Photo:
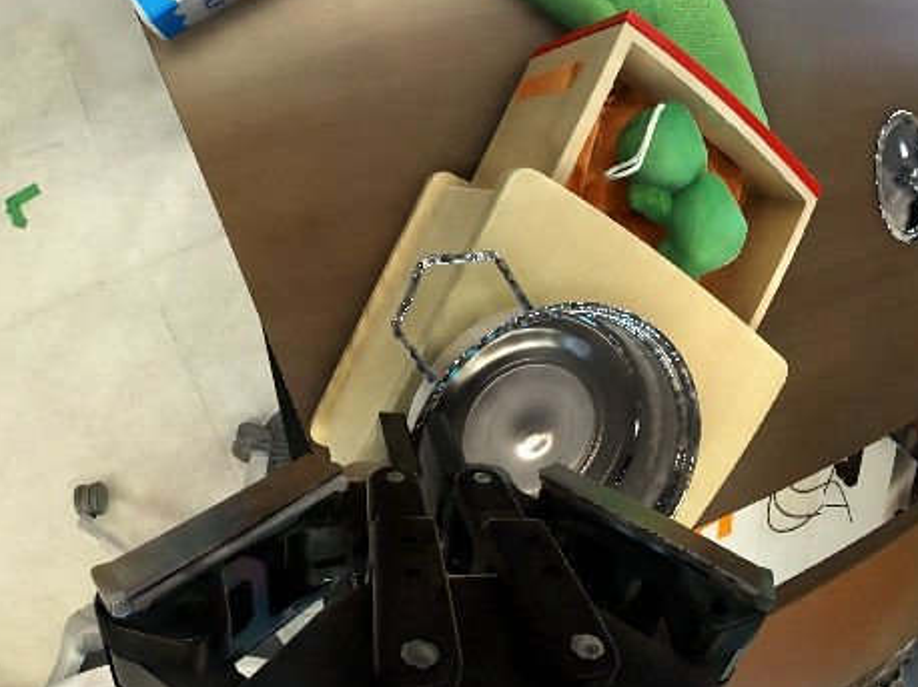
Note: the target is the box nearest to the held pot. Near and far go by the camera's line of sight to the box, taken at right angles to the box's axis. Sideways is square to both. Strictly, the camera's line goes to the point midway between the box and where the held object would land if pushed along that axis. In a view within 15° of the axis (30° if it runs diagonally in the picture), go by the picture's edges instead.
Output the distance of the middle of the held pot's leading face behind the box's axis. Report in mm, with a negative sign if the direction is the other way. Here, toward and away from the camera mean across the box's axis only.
-25.5

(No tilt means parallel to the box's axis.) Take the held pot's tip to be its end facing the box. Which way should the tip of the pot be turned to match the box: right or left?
Right

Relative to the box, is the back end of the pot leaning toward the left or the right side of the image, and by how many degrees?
Toward the right side, 2 degrees

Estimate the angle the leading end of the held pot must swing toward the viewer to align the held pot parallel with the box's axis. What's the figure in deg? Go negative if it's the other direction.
1
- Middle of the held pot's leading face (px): (530, 432)
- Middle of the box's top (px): (584, 456)
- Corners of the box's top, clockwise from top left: (519, 158), (794, 368), (601, 643), (312, 555)
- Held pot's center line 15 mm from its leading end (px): (547, 451)
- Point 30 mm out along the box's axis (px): (621, 499)
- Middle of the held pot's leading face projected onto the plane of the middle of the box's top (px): (527, 429)
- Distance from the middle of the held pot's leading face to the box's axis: 27.0 mm
